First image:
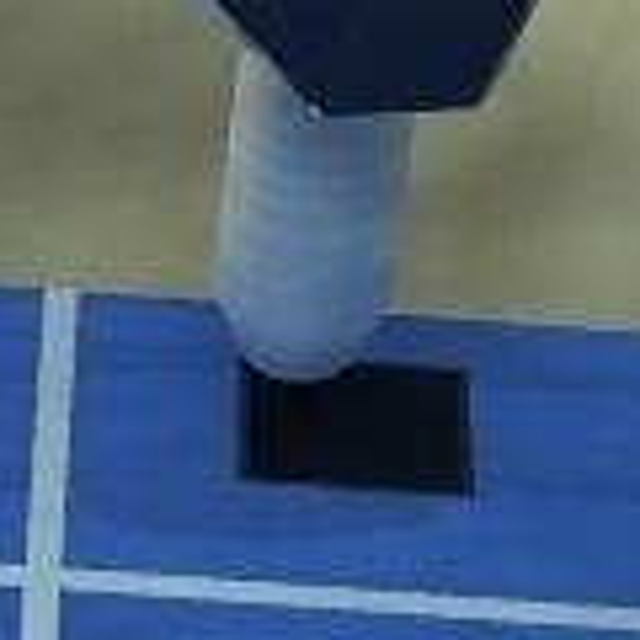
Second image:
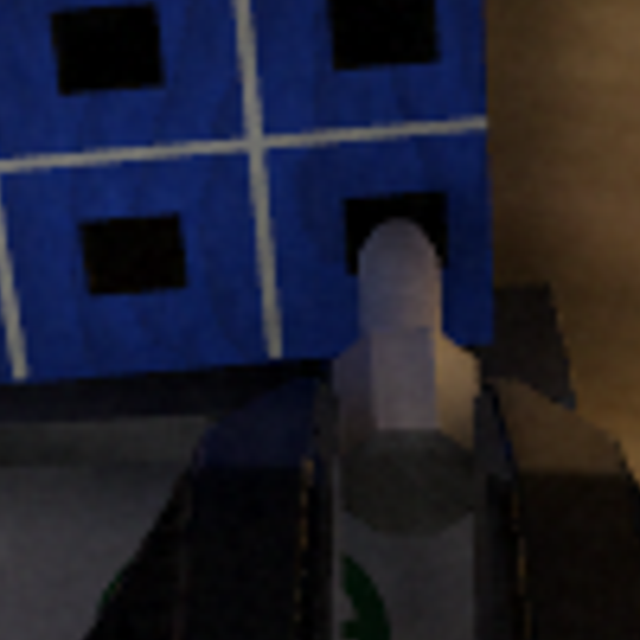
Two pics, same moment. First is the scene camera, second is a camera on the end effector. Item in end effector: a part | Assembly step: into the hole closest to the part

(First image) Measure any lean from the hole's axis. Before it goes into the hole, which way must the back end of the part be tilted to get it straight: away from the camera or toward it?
The back end must be tilted 4° away from the camera.

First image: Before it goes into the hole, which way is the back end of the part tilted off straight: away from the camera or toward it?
The back end is tilted 4° toward the camera.

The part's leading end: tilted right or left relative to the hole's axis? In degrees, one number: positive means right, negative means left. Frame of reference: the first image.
-1

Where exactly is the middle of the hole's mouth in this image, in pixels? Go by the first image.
x=354, y=424

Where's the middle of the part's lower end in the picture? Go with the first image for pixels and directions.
x=294, y=351

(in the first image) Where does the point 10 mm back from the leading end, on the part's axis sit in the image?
x=322, y=124

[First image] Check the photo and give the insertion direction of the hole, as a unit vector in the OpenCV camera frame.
[-0.07, 0.85, 0.53]

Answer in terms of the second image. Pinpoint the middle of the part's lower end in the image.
x=396, y=235

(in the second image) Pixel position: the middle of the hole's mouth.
x=395, y=232

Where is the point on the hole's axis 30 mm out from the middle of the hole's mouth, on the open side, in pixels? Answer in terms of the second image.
x=438, y=511

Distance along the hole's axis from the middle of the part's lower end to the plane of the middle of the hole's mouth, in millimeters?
3.0 mm

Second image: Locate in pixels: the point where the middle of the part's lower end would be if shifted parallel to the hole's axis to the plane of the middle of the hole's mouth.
x=392, y=210

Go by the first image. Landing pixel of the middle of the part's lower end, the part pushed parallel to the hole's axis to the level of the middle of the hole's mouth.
x=286, y=421
